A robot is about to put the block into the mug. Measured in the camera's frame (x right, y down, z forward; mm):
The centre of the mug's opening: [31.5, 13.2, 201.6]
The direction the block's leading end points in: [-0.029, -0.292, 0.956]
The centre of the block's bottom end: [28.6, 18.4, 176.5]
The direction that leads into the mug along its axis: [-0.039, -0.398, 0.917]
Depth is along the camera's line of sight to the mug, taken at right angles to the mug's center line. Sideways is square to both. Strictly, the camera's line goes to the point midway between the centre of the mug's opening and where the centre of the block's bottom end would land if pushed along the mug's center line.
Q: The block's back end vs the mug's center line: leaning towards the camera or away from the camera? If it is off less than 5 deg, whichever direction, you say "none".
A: towards
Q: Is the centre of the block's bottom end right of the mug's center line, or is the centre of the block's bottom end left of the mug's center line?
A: left
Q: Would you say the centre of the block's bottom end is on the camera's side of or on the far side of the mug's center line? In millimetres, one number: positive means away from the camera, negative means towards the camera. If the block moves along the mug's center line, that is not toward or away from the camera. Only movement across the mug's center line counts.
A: -6
